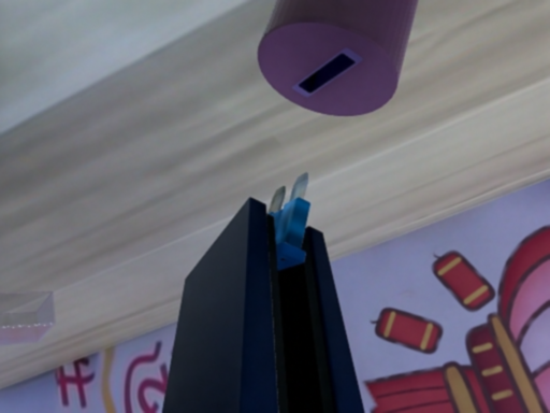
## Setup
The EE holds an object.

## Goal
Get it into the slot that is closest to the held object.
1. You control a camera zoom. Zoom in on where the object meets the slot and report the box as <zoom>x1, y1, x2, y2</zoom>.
<zoom>200, 10, 480, 290</zoom>
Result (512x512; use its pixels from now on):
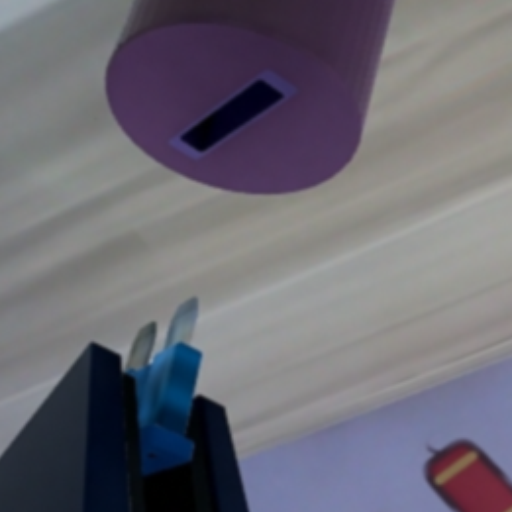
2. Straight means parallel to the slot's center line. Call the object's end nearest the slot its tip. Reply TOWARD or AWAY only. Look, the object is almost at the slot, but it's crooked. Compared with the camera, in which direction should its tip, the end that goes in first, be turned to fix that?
TOWARD
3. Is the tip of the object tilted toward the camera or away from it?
away
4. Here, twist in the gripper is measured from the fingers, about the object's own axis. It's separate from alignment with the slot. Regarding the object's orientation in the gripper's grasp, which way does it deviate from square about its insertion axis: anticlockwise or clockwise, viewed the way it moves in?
Anticlockwise
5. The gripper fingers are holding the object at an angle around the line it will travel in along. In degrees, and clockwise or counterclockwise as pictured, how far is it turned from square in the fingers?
2 degrees, counterclockwise
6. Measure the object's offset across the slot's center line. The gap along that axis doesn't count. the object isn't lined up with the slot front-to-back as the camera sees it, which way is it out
forward, toward the camera
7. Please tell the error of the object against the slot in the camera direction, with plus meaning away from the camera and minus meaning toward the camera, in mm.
-2.5 mm
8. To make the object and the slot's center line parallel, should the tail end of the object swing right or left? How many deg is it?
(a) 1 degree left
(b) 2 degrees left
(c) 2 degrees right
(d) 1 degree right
b
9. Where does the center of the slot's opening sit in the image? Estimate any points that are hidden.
(228, 118)
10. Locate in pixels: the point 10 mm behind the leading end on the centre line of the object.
(145, 393)
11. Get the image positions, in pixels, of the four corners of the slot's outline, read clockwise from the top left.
(177, 138), (259, 78), (285, 96), (201, 153)
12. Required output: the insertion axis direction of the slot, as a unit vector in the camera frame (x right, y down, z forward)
[0.28, -0.89, 0.37]
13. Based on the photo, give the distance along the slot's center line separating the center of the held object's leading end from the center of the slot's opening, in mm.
30.0
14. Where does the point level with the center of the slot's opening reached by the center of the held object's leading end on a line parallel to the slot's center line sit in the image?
(232, 106)
